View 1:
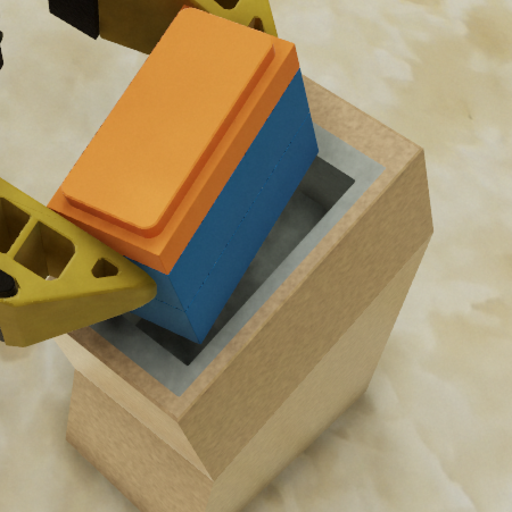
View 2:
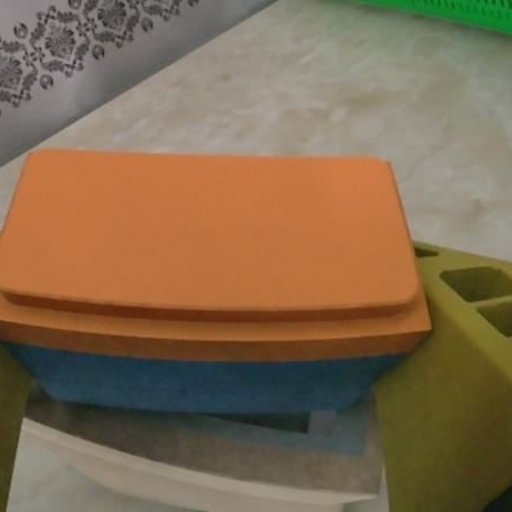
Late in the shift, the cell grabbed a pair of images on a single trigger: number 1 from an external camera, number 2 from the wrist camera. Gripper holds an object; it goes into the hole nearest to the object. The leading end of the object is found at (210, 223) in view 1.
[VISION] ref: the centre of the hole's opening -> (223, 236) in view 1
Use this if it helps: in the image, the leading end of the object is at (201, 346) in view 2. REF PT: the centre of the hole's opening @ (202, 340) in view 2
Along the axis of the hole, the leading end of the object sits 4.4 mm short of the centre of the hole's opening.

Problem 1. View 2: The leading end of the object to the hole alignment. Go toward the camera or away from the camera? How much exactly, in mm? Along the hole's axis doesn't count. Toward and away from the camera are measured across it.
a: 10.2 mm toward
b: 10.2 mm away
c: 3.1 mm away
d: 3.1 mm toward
c
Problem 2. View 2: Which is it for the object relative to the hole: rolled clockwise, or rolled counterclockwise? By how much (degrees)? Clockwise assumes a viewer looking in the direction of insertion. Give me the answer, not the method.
Counterclockwise, 11.8°
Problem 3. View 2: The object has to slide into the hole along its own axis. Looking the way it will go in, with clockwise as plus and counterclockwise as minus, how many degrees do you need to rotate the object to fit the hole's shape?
+11.8°
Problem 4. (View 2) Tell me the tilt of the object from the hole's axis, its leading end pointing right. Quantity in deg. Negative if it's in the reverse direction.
0.7
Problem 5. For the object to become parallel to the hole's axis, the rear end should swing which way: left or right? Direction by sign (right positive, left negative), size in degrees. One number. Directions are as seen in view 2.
0.7
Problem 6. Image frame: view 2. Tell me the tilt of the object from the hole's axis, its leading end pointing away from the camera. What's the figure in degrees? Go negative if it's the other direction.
-0.3
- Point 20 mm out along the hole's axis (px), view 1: (208, 198)
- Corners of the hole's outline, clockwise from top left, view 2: (93, 246), (349, 300), (332, 437), (41, 367)
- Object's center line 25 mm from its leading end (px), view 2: (204, 303)
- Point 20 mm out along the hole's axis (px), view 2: (204, 308)
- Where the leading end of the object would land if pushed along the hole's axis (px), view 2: (201, 352)
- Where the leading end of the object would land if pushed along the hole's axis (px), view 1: (213, 231)
